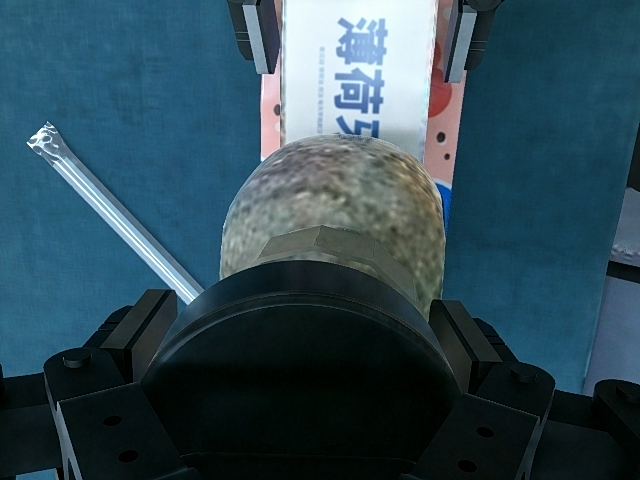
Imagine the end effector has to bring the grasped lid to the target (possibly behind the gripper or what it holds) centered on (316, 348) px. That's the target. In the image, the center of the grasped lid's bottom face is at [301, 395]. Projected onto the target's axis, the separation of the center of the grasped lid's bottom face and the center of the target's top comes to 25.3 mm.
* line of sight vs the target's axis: 31°
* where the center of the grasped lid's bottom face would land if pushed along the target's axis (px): [315, 339]
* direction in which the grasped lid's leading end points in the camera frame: [-0.02, -0.29, 0.96]
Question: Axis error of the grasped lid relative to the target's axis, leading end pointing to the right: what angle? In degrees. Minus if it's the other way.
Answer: -7
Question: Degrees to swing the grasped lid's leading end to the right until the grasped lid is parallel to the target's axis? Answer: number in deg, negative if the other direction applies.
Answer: 7
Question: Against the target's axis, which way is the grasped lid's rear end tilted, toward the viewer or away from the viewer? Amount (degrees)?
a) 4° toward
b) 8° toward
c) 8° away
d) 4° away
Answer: a
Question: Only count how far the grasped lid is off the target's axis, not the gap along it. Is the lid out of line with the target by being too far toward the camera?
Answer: Yes
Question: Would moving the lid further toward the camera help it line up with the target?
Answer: No
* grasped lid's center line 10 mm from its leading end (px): [300, 422]
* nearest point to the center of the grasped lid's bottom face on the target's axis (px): [302, 405]
